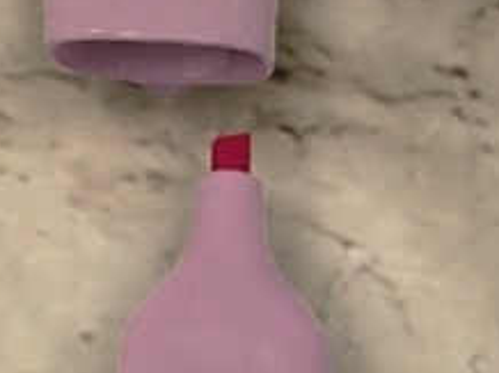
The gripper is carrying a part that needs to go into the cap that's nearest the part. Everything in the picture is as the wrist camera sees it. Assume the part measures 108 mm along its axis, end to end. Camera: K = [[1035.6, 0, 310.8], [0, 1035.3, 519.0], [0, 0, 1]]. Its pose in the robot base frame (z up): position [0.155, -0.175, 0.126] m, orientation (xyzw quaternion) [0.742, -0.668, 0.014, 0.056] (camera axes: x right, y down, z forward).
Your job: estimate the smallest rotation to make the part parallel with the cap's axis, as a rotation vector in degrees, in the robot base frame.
[1, -12, 1]

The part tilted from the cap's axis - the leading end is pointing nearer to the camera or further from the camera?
further

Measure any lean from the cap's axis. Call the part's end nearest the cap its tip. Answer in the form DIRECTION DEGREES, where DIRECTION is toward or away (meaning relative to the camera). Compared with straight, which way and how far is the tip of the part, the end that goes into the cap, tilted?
away 12

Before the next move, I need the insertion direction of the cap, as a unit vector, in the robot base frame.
[0.99, 0.09, 0.05]

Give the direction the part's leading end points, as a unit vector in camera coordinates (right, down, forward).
[0.02, -1.00, 0.10]

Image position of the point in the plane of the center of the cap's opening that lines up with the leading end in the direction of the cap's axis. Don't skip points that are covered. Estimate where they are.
[233, 60]

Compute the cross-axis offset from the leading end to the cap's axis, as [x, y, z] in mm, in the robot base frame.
[-0.5, 7.4, -2.1]

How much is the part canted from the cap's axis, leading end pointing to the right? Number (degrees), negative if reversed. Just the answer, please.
1

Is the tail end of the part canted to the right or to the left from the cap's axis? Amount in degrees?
left, 1°

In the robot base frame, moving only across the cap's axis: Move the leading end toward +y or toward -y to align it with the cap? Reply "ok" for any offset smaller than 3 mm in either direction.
+y

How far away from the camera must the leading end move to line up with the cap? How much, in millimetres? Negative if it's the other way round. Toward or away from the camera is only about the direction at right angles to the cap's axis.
2

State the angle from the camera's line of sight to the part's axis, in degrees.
64°

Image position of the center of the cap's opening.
[162, 62]

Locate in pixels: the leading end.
[231, 131]

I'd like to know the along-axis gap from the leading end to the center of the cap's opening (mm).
7 mm
